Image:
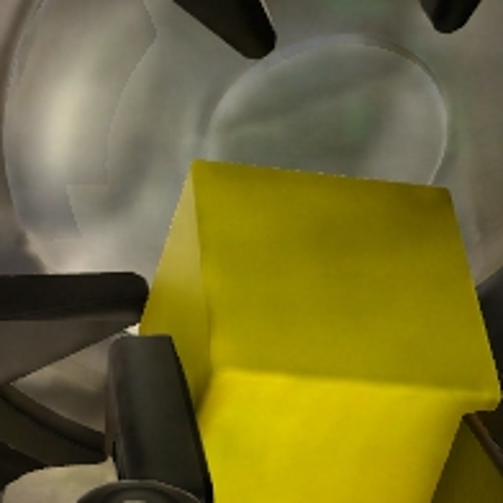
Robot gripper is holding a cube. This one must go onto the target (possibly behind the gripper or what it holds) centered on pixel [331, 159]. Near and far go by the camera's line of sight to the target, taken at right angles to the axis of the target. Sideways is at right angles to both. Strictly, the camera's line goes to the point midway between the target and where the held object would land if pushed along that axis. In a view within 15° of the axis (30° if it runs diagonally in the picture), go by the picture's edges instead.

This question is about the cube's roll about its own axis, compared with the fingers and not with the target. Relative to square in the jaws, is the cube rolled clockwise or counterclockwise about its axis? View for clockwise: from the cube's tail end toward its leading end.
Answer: clockwise
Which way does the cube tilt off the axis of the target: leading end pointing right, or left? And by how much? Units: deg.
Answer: right, 10°
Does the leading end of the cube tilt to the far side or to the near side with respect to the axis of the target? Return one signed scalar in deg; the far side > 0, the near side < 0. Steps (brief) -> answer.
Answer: Leading end at (286, 260)
20 mm back along its center line: (307, 399)
If it were straight, that would be at (333, 376)
The difference has a component of 14.0 px to the far side
At about 6.64 px/mm, that's 14.0 / 6.64 = 2.1 mm
Its tail end leans asin(2.1 / 20) = 6° that way, so its leading end points to the near side
=> -6
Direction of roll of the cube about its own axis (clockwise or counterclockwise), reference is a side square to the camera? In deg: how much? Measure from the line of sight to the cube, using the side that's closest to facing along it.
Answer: clockwise, 21°
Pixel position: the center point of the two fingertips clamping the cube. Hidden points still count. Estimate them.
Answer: (292, 405)
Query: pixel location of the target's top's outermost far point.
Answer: (366, 242)
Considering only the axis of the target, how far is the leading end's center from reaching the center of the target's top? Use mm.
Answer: 16.0 mm
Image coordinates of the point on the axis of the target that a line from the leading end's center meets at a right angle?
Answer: (368, 238)
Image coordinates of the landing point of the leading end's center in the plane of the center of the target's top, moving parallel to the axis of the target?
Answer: (254, 180)
